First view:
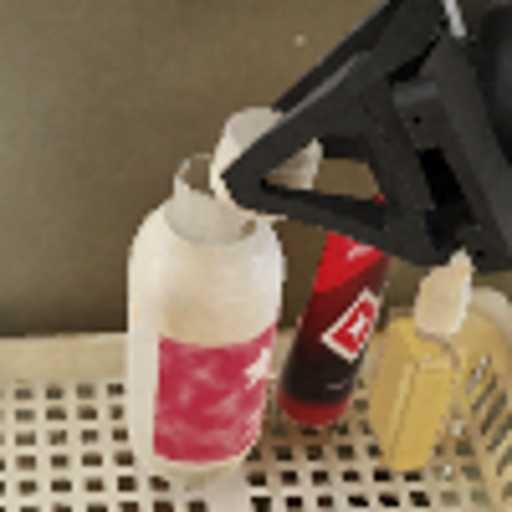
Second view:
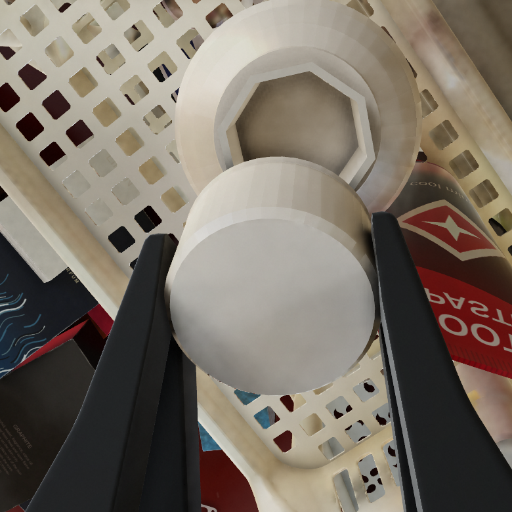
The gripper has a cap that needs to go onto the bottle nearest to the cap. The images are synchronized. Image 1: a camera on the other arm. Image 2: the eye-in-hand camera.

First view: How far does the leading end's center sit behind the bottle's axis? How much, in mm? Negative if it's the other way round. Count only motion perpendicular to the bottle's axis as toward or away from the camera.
-10.0
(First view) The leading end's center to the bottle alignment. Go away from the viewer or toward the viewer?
away
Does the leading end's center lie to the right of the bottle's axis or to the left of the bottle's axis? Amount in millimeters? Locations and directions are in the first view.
right, 15.2 mm
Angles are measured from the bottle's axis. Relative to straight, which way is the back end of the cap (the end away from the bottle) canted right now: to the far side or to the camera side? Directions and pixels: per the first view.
Camera side
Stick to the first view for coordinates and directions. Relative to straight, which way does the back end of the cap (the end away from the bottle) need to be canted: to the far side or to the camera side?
Far side
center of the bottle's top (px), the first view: (215, 175)
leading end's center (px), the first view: (257, 185)
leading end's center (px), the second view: (278, 248)
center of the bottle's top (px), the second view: (296, 144)
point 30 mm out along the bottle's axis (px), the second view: (294, 167)
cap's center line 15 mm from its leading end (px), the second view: (274, 289)
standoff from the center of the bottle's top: 4.9 mm
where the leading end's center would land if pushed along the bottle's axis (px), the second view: (279, 242)
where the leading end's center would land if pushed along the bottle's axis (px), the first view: (256, 197)
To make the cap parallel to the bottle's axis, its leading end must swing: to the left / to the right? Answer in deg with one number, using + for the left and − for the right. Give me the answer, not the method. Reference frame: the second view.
1
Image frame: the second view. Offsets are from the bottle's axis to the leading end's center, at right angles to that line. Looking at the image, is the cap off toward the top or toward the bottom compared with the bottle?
It's off toward the bottom of the image.
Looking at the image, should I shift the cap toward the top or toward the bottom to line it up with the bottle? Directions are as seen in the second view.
Shift it toward the top of the image.
